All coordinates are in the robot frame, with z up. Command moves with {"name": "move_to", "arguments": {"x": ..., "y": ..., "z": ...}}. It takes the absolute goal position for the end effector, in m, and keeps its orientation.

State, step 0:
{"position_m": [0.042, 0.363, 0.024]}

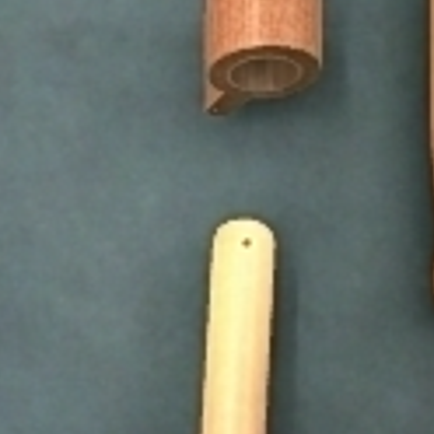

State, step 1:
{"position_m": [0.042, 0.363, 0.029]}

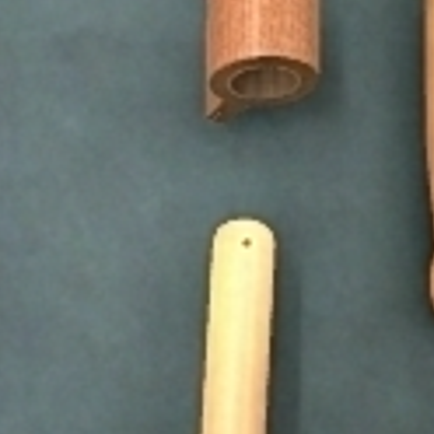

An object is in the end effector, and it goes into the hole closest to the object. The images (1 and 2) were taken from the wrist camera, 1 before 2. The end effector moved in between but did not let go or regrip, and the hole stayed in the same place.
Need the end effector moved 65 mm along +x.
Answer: {"name": "move_to", "arguments": {"x": 0.107, "y": 0.363, "z": 0.029}}

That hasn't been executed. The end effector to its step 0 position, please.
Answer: {"name": "move_to", "arguments": {"x": 0.042, "y": 0.363, "z": 0.024}}
